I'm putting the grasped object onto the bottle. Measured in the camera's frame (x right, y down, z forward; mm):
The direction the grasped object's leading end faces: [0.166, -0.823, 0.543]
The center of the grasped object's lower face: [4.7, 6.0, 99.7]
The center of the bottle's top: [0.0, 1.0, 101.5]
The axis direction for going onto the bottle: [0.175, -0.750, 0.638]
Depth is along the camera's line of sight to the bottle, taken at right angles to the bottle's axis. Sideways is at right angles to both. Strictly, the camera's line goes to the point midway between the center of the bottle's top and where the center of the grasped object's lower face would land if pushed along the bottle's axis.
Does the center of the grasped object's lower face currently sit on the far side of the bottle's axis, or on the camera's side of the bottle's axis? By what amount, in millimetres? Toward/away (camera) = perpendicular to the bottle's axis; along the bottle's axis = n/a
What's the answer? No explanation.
far side, 1.3 mm

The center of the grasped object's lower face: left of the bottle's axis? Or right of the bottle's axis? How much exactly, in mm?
right, 5.6 mm

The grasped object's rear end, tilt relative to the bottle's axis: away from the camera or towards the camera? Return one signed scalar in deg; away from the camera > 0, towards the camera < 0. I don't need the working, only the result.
7

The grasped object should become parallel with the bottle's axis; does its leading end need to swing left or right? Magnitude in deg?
right, 1 degree
